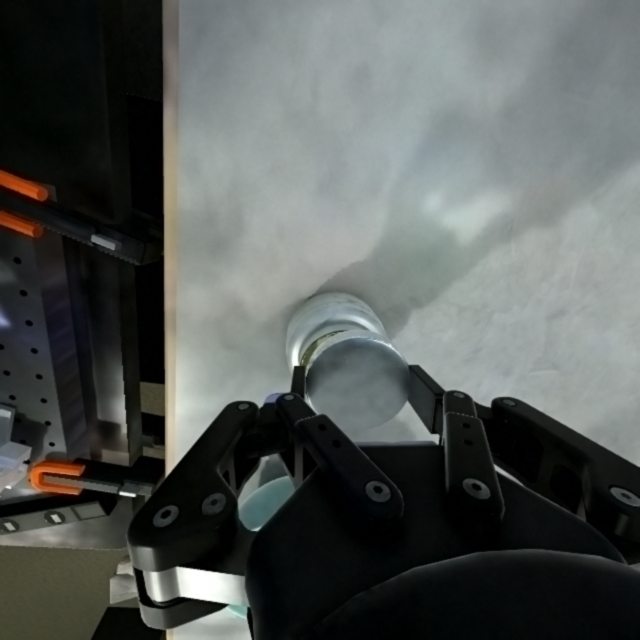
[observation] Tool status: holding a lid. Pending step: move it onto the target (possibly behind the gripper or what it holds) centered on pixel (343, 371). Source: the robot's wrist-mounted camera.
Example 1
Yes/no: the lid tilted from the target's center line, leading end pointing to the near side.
No

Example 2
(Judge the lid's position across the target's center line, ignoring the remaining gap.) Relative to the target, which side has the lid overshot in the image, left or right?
Right

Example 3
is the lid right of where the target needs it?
yes
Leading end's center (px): (355, 376)
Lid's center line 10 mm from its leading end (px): (358, 384)
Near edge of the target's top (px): (330, 332)
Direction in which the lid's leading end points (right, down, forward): [-0.02, -0.30, 0.95]
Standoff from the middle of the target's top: 9.7 mm
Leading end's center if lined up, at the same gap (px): (345, 379)
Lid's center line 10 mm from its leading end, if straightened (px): (358, 385)
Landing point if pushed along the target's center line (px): (353, 368)
